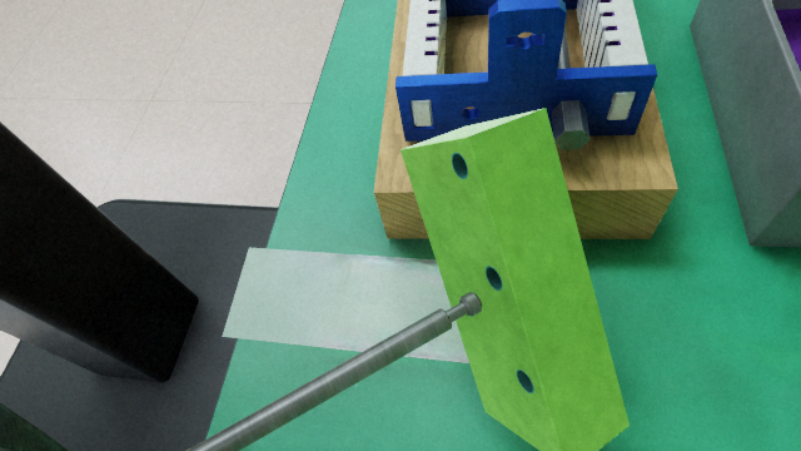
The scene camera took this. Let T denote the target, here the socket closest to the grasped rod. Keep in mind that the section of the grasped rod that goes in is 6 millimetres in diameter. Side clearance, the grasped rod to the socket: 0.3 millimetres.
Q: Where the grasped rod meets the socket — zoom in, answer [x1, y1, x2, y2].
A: [370, 200, 540, 370]
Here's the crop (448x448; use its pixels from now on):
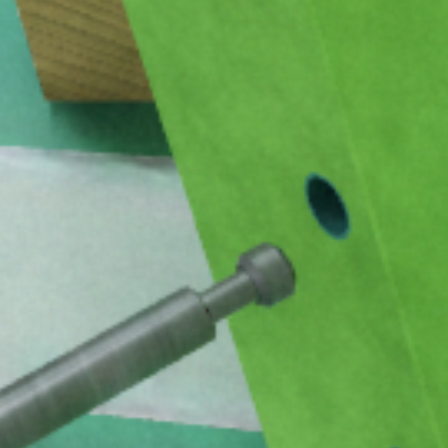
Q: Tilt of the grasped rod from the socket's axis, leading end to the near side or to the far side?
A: Near side
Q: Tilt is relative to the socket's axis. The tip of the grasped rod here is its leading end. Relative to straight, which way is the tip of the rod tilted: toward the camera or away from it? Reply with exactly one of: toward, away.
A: toward
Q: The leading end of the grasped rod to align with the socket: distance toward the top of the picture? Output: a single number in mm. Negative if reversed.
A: +3
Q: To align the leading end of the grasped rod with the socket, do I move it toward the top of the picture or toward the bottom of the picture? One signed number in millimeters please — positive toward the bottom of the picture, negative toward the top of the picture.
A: -3
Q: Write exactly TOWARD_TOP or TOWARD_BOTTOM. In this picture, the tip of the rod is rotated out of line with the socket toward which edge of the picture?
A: TOWARD_TOP
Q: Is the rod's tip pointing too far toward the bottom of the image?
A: No
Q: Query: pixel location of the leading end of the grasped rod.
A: [283, 264]
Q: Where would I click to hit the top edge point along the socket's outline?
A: [311, 177]
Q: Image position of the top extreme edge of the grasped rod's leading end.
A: [268, 238]
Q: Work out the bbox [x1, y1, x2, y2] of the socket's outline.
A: [307, 176, 347, 236]
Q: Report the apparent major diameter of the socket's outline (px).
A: 65
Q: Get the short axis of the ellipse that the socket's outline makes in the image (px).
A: 30
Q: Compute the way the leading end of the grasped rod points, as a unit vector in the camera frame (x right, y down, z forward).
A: [0.86, -0.43, 0.27]
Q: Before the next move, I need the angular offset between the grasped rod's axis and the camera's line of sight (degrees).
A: 71
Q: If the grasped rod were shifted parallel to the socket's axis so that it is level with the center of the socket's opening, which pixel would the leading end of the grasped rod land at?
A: [340, 235]
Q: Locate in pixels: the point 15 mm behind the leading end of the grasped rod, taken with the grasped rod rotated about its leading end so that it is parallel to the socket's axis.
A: [158, 329]
